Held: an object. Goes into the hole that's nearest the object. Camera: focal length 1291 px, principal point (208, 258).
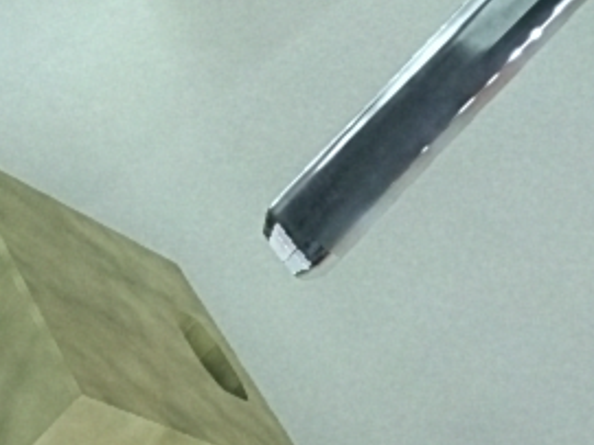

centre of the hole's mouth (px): (209, 352)
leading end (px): (282, 255)
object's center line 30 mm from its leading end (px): (483, 47)
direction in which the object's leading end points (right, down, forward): [-0.67, 0.70, 0.25]

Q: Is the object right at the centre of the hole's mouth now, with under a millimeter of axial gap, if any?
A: no
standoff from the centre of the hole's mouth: 13.8 mm
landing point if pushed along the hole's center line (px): (197, 344)

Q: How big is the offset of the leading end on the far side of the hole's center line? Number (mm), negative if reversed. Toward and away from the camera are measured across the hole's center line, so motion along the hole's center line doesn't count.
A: -0.8

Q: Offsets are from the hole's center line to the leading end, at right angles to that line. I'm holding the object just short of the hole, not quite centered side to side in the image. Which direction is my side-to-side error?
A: Leftward.

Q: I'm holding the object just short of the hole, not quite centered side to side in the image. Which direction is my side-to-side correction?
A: Rightward.
